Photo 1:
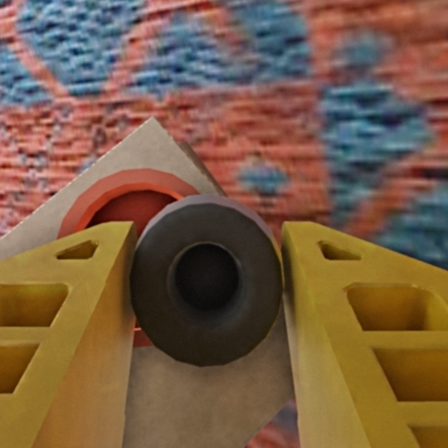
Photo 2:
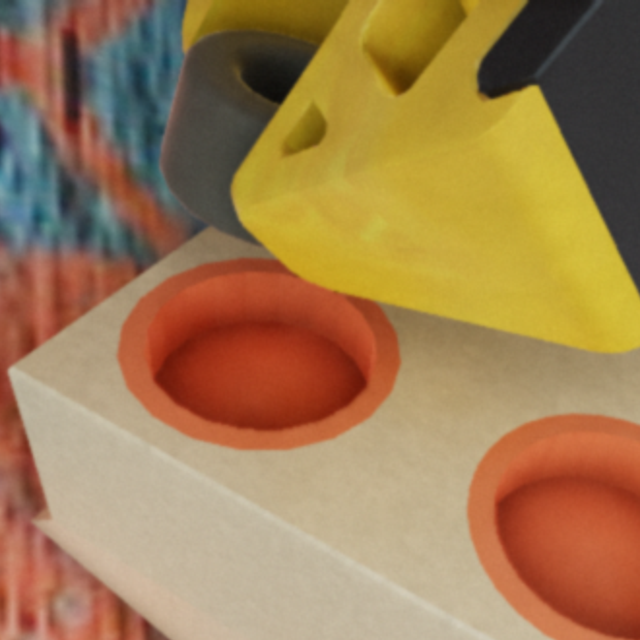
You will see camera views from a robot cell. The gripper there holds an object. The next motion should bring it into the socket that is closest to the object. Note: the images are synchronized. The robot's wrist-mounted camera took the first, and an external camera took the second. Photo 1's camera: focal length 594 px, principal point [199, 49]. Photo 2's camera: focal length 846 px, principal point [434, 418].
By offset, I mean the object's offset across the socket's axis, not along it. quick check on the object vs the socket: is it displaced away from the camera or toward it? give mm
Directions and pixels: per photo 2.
away from the camera, 14 mm
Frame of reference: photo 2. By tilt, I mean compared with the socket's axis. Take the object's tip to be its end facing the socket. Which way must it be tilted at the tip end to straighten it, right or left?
right
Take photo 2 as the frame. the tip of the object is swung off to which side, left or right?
left
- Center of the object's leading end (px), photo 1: [207, 271]
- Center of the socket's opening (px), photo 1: [138, 252]
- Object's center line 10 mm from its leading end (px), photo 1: [206, 280]
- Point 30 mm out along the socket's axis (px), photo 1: [118, 236]
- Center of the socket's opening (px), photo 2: [263, 344]
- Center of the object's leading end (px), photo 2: [270, 189]
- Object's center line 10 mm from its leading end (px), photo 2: [288, 112]
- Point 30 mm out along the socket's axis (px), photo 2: [267, 108]
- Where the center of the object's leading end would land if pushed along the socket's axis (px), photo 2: [269, 271]
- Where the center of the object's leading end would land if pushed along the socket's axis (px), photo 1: [206, 274]
